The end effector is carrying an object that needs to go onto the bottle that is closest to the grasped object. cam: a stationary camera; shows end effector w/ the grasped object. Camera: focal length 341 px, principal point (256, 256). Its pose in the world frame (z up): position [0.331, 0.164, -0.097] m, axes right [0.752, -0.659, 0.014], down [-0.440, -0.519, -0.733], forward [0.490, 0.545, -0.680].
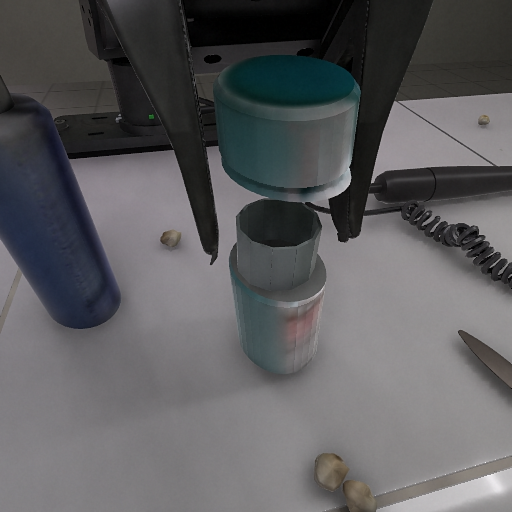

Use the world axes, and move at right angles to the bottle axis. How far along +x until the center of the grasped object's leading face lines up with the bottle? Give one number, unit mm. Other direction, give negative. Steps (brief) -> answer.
Move right ≈ -0.6 mm, along [0.69, -0.73, 0.00]
Move farther from the camera ≈ 3.2 mm, along [0.73, 0.69, 0.00]
x: -0.6 × 0.69 + 3.2 × 0.73 = 1.9 mm
=> 1.9
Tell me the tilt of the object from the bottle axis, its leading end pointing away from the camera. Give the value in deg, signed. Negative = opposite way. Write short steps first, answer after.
If it were straight, the object would be seen about 63° from end-on
It's seen about 62° from end-on
Its top leans 63 - 62 = 1° closer to the camera, so its leading end points farther from the camera
=> 1
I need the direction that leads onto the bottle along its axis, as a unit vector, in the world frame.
[0.00, 0.00, -1.00]
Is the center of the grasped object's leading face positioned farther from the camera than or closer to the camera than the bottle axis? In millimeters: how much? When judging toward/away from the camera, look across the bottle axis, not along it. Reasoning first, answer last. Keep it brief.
Leading end at (284, 162), bottle at (278, 221)
Gap along the axis ≈ 24.6 mm
Pushed straight on, it lands at (279, 226)
Its miss has a component of 5.5 px closer to the camera
Scale that way ≈ 1.72 px/mm
Offset = 5.5 / 1.72 = 3.2 mm
=> 3.2 mm closer
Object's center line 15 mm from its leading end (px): (288, 112)
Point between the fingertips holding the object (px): (281, 243)
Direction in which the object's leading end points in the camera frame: [-0.01, 0.73, 0.69]
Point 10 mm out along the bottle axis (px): (280, 197)
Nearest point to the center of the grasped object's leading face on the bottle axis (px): (282, 157)
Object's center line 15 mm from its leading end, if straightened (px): (288, 111)
